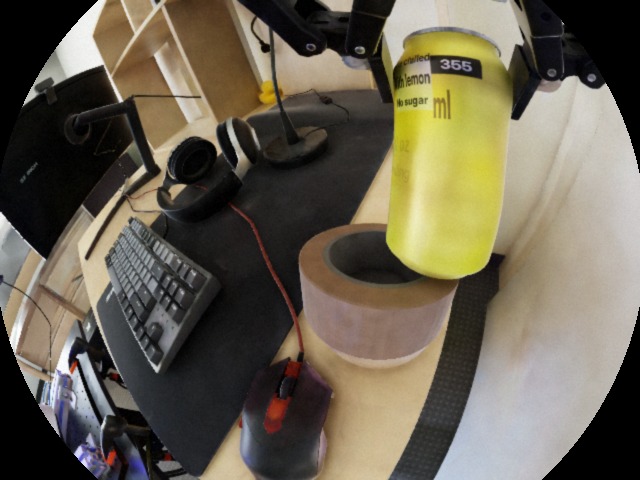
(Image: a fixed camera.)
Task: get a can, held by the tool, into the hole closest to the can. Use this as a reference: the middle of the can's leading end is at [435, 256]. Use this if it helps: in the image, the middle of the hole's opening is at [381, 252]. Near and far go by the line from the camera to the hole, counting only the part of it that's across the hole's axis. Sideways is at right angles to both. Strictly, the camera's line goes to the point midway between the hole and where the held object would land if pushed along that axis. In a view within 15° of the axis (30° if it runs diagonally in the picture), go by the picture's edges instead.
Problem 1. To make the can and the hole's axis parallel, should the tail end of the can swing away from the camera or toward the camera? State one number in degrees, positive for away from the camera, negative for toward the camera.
-1
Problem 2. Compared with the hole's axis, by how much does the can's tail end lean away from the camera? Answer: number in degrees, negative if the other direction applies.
+1
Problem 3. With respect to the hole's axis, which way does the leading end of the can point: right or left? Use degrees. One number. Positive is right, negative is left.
-1
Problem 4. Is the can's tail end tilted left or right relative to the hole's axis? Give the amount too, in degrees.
1° right
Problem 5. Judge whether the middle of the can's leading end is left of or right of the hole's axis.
right
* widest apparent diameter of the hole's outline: 105 px
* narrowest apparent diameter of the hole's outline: 52 px
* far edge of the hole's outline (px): [389, 232]
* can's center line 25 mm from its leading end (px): [443, 218]
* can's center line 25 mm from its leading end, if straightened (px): [442, 218]
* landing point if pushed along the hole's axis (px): [434, 259]
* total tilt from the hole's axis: 1°
